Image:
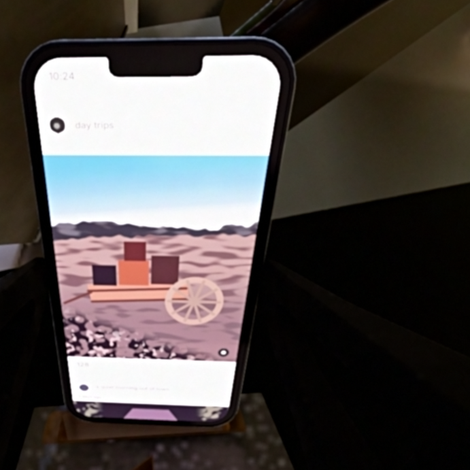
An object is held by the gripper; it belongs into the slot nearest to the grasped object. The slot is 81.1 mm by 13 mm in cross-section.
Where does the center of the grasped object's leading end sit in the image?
(149, 415)
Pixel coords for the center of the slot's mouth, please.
(143, 421)
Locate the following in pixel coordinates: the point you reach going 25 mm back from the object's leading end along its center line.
(150, 378)
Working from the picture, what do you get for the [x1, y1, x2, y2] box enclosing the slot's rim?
[56, 402, 231, 440]
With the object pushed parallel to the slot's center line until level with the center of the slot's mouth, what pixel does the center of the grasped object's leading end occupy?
(150, 421)
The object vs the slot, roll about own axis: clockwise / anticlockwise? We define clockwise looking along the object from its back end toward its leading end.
Clockwise
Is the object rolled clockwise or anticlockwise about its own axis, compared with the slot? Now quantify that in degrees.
3.5 degrees clockwise
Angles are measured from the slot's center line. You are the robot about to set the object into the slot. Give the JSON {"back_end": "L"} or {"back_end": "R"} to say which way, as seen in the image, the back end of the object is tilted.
{"back_end": "R"}
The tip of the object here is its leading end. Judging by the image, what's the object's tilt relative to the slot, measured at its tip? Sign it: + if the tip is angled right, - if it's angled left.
-3.6°
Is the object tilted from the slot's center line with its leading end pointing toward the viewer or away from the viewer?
Away
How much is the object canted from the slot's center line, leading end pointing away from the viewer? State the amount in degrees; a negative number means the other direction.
2.0
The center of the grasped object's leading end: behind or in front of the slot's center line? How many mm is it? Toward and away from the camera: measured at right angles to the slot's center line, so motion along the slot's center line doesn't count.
0 mm
